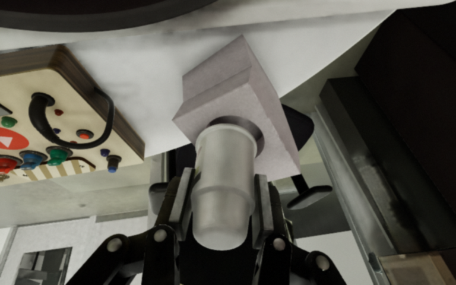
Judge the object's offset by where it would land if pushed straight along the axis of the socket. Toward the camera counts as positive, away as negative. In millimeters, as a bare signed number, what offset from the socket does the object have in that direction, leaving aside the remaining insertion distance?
-2.9

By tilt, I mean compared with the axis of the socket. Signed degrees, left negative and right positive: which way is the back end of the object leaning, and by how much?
+6.7°

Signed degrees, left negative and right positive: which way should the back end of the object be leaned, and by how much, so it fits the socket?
-6.7°

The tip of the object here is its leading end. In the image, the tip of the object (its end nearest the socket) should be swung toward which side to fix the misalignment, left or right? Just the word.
right

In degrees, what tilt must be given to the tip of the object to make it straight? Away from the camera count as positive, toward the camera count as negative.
-2.5°

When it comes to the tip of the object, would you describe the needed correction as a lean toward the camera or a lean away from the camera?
Toward

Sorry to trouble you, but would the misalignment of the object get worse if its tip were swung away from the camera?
Yes

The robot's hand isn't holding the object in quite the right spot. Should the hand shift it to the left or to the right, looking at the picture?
It should shift it to the right.
